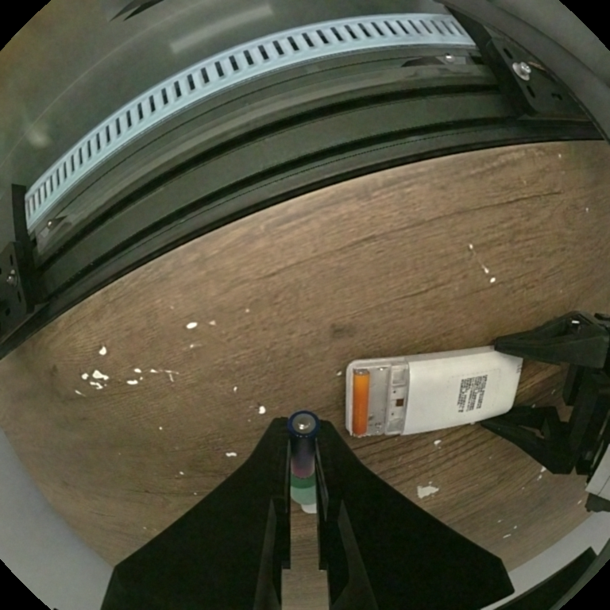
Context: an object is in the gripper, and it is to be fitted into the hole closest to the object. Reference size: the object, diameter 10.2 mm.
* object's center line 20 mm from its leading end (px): [303, 451]
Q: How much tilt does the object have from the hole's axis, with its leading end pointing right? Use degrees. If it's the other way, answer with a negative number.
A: -5
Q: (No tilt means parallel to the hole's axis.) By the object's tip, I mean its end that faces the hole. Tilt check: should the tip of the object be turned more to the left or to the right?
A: right
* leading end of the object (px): [302, 468]
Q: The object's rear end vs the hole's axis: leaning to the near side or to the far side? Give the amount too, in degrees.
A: 3 degrees to the near side
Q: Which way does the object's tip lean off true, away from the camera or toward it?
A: Away
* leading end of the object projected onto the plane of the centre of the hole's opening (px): [306, 481]
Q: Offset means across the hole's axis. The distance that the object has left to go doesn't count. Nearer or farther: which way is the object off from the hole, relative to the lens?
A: Nearer
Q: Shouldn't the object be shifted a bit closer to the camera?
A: No
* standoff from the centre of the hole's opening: 19.2 mm
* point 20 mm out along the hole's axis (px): [299, 453]
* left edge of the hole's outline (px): [291, 470]
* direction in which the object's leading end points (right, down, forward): [-0.01, 0.80, 0.60]
